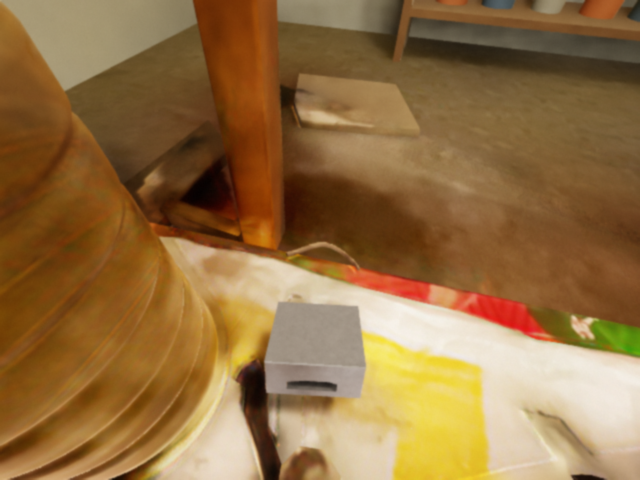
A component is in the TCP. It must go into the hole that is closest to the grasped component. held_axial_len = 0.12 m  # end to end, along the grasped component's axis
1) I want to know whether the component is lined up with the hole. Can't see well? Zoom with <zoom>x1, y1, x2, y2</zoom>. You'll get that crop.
<zoom>240, 330, 390, 480</zoom>
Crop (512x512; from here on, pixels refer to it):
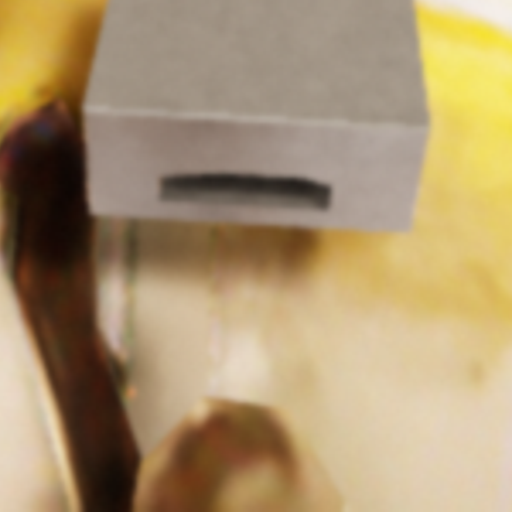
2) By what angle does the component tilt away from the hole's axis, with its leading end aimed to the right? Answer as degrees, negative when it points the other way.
-0.7
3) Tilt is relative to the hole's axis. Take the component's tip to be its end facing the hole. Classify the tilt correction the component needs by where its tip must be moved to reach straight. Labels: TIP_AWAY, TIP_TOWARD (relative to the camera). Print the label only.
TIP_TOWARD
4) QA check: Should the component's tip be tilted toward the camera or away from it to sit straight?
The tip should be tilted 22.4° toward the camera.
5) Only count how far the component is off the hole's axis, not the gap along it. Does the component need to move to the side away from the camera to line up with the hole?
Yes
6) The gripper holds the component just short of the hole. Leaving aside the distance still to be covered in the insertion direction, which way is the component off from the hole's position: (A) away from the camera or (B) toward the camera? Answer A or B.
B
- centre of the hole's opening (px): (244, 190)
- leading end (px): (241, 408)
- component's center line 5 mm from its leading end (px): (239, 455)
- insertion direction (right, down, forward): [0.03, -0.47, 0.88]
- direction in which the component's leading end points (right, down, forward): [0.00, -0.10, 1.00]
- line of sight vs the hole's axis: 54.4°
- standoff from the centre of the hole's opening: 22.5 mm
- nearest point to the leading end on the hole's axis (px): (231, 413)
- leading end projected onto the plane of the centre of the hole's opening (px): (252, 185)
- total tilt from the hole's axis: 22.4°
